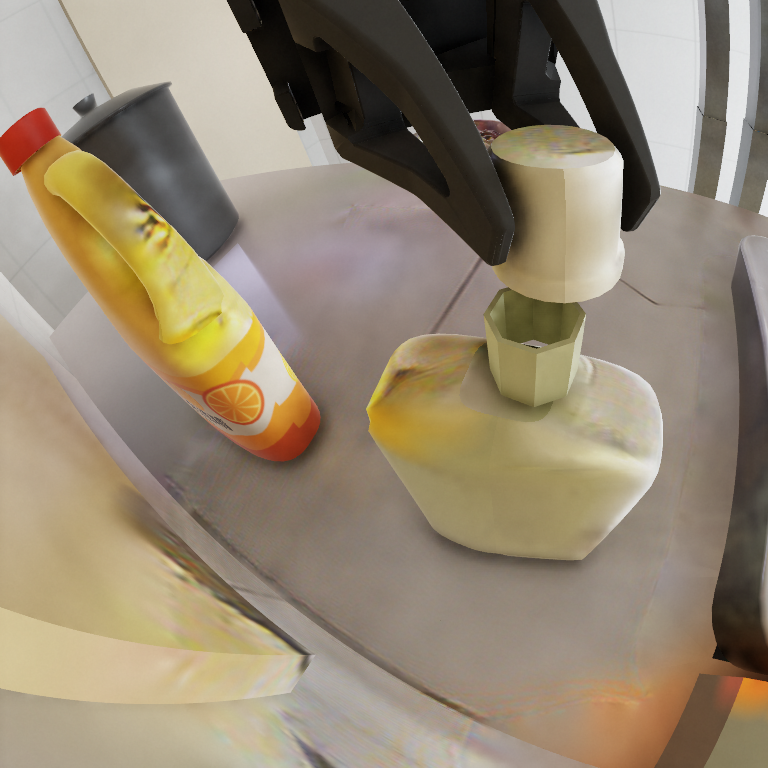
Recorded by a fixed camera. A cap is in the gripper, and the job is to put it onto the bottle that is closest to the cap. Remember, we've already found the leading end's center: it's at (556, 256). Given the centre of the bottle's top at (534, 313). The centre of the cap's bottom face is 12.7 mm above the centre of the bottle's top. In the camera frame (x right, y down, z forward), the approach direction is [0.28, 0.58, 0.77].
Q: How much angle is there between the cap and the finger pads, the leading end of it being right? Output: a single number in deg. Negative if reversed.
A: 2.1

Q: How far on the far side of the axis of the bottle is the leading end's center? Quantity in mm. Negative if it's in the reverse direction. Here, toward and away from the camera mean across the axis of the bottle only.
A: 5.6

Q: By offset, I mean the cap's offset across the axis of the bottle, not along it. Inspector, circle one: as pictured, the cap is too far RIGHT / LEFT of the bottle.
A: Right

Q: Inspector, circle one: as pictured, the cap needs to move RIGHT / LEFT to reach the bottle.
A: Left
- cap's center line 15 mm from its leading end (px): (555, 196)
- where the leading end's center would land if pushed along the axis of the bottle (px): (555, 298)
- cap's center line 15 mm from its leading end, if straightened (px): (556, 196)
